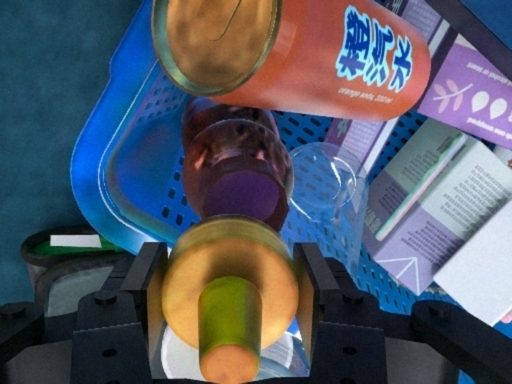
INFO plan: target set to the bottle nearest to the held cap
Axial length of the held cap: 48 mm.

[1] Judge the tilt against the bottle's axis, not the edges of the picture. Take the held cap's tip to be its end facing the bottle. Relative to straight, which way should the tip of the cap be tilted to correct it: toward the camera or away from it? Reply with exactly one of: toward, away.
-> toward
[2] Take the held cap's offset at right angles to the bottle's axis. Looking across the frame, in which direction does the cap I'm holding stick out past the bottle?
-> To the left.
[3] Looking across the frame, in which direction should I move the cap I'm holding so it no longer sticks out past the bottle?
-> To the right.
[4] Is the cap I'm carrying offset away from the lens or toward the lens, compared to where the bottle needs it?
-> It's offset away from the lens.
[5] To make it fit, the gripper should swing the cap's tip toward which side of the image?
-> Left
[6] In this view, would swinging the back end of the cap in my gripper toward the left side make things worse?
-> Yes
